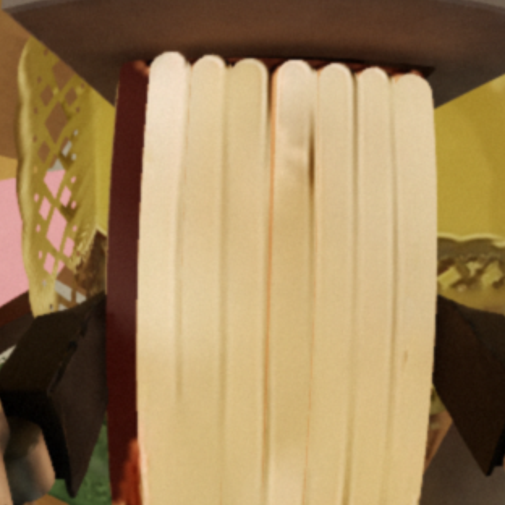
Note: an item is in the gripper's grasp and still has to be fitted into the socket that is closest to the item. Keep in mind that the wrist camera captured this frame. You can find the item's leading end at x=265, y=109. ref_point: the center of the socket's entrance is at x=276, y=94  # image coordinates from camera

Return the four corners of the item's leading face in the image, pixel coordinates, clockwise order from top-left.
x=112, y=54, x=434, y=69, x=358, y=152, x=156, y=147
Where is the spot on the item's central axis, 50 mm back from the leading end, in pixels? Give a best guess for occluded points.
x=265, y=274
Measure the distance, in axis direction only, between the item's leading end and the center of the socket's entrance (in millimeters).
7.0 mm
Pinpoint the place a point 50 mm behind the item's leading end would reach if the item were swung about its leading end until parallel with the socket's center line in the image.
x=269, y=273
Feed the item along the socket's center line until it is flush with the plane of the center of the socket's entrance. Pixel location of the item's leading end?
x=265, y=88
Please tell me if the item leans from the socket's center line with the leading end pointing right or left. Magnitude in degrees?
right, 1°
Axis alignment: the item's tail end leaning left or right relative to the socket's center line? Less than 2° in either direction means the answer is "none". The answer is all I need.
none
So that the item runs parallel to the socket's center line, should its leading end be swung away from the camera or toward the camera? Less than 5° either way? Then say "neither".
toward
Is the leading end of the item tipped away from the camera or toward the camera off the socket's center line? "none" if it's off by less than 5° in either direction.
away
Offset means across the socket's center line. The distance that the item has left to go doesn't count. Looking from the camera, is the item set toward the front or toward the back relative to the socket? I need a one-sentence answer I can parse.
It is set toward the front.
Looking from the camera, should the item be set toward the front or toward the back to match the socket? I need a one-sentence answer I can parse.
It should be set toward the back.
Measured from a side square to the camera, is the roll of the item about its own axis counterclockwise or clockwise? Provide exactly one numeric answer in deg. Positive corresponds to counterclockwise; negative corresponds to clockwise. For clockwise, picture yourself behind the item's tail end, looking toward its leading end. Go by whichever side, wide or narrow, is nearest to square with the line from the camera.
-4
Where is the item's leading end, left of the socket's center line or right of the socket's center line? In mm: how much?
left, 3.5 mm
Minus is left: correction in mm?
3.5 mm
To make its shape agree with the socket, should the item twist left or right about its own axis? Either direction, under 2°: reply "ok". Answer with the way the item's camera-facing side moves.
ok
